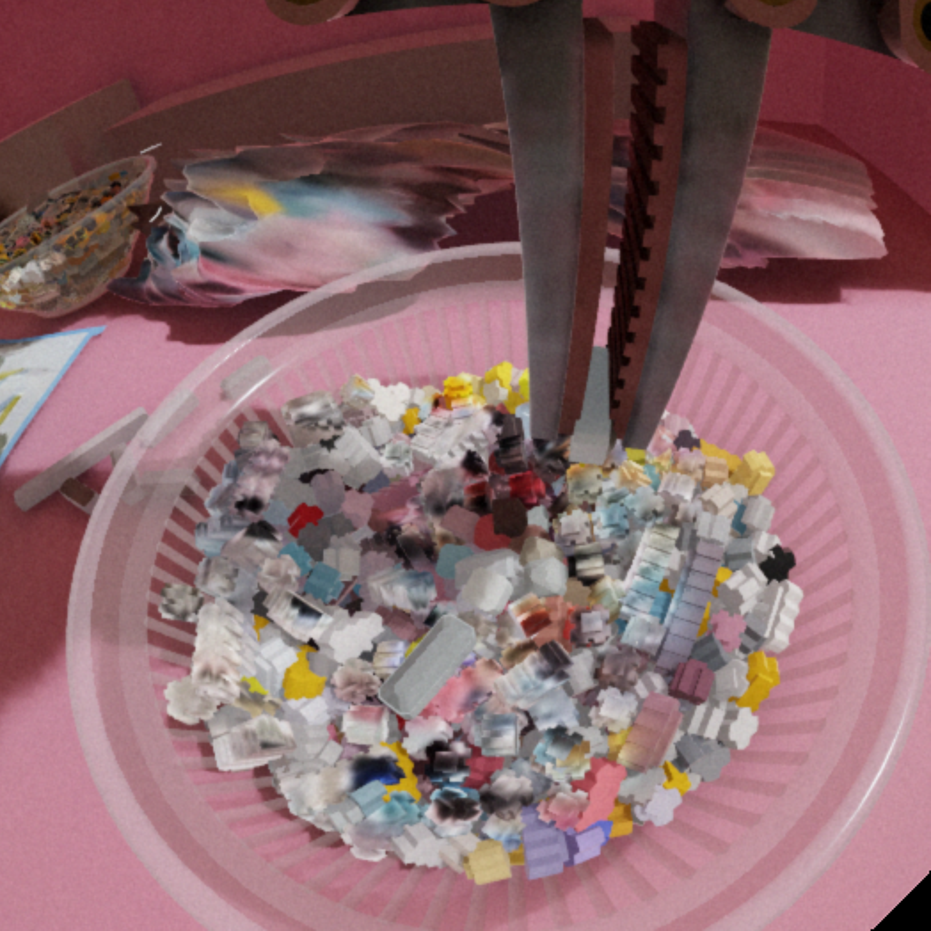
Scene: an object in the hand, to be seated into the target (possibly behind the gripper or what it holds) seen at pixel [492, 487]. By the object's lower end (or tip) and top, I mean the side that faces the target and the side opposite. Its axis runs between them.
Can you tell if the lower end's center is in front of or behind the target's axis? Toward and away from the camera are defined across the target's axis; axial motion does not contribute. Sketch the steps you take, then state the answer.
Lower end at [591, 416], target at [492, 487]
Gap along the axis ≈ 4.8 mm
Pushed straight in, it lands at [589, 435]
Its miss has a component of 54.4 px away from the viewer
Scale that way ≈ 4.77 px/mm
Offset = 54.4 / 4.77 = 11.4 mm
Final answer: behind
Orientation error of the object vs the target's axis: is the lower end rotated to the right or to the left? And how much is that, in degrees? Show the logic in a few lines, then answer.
Lower end at [591, 416]
10 mm back along its center line: [600, 376]
If it were straight, that would be at [596, 372]
The difference has a component of 4.0 px to the right
At about 6.36 px/mm, that's 4.0 / 6.36 = 0.6 mm
Its top leans asin(0.6 / 10) = 3° that way, so its lower end points to the left
Final answer: left, 3 deg
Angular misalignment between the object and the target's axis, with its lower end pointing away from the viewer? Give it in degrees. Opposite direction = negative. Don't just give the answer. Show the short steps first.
If it were straight, the object would be seen about 43° from end-on
It's seen about 38° from end-on
Its top leans 43 - 38 = 5° toward the viewer, so its lower end points away from the viewer
Final answer: +5
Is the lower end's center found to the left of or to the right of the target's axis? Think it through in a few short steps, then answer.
Lower end at [591, 416], target at [492, 487]
Gap along the axis ≈ 4.8 mm
Pushed straight in, it lands at [589, 435]
Its miss has a component of 95.2 px to the right
Scale that way ≈ 5.92 px/mm
Offset = 95.2 / 5.92 = 16.1 mm
Final answer: right
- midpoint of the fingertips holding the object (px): [593, 386]
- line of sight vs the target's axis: 35 deg
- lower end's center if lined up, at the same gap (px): [490, 469]
